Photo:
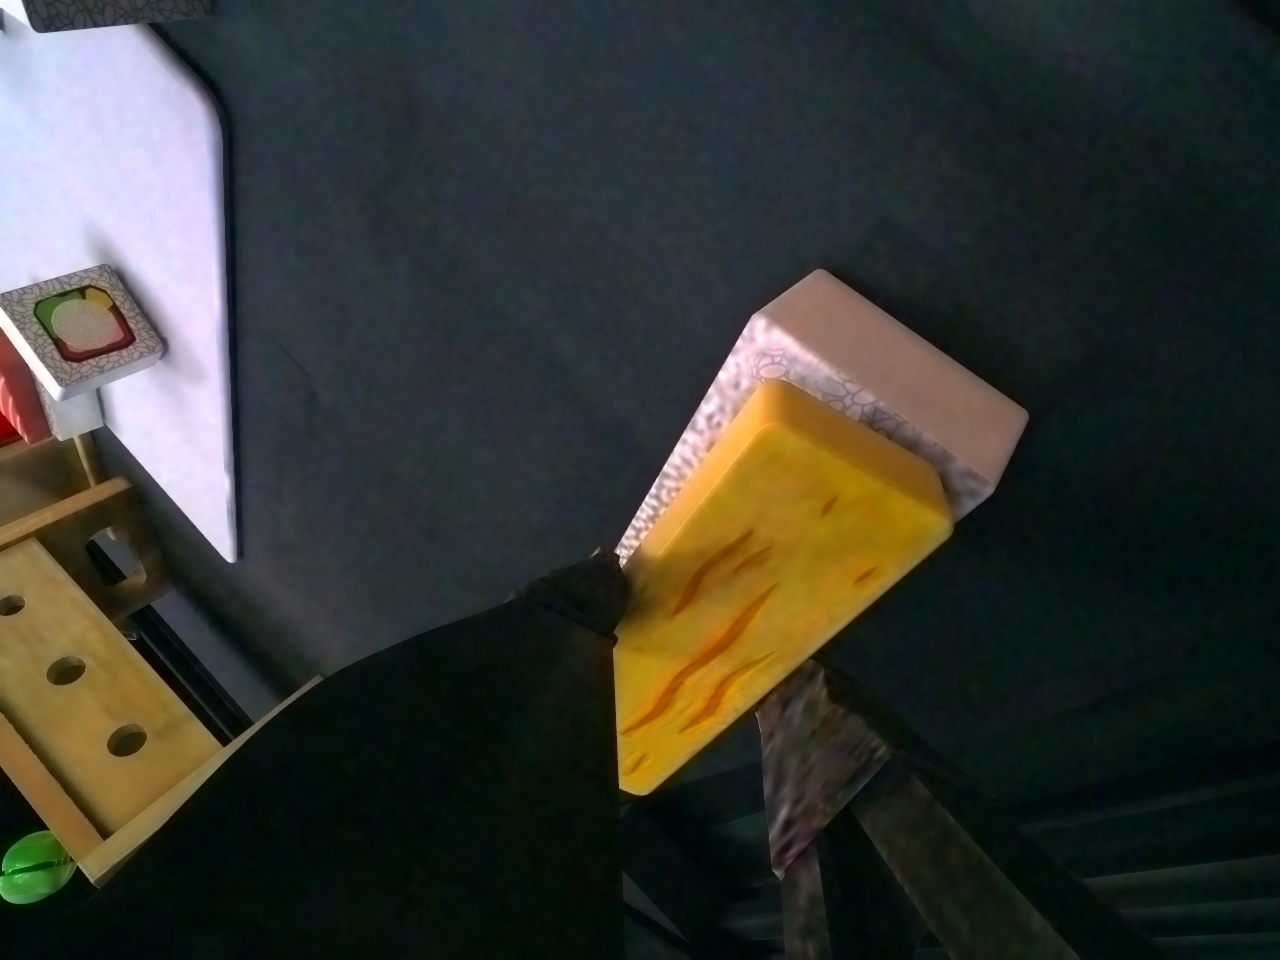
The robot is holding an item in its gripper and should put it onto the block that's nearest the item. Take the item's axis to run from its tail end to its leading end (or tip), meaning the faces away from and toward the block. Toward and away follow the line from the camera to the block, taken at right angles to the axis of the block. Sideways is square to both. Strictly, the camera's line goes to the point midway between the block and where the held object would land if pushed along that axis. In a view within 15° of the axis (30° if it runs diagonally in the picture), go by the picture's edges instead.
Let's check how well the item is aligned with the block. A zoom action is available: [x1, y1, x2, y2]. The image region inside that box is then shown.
[470, 170, 1150, 850]
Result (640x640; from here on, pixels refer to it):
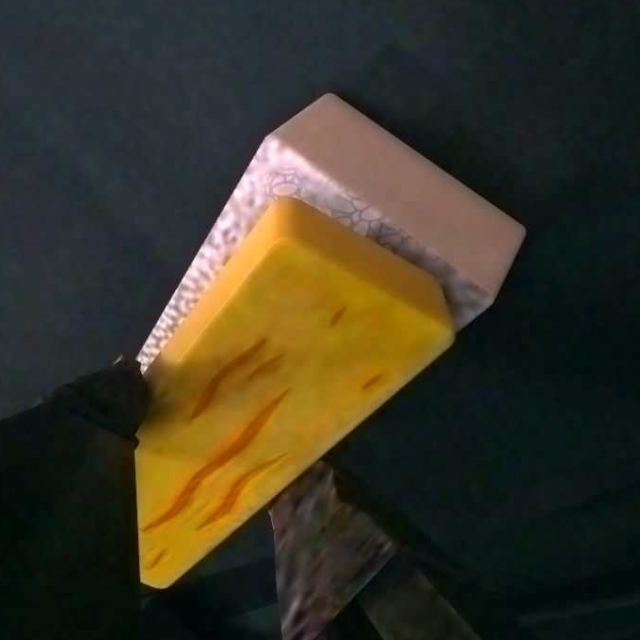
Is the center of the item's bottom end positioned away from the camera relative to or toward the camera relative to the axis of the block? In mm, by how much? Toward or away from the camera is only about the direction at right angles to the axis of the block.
Away, 1.6 mm
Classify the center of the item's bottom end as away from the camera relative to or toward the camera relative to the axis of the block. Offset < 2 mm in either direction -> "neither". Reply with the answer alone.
neither
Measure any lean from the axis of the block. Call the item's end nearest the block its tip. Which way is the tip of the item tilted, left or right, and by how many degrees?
Left, 25 degrees
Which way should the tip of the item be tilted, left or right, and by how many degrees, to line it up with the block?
Right, 25 degrees
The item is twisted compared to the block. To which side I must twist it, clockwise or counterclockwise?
Counterclockwise
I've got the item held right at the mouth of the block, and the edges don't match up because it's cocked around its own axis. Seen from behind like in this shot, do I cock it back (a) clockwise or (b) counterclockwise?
b
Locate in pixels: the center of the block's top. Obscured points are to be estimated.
(261,350)
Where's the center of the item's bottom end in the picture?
(213,407)
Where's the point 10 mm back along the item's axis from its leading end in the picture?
(207,457)
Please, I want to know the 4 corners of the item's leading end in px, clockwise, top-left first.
(282,187), (450,283), (171,542), (53,490)
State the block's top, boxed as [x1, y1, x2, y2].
[121, 123, 501, 501]
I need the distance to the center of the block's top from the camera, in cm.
11.3 cm
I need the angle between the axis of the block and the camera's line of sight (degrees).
46°
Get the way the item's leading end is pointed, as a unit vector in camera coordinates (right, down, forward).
[0.15, -0.60, 0.79]
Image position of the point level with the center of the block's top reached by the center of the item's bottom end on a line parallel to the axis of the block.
(258,356)
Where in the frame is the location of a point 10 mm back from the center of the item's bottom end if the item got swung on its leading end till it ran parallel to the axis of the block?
(177,447)
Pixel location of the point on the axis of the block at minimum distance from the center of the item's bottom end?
(216,401)
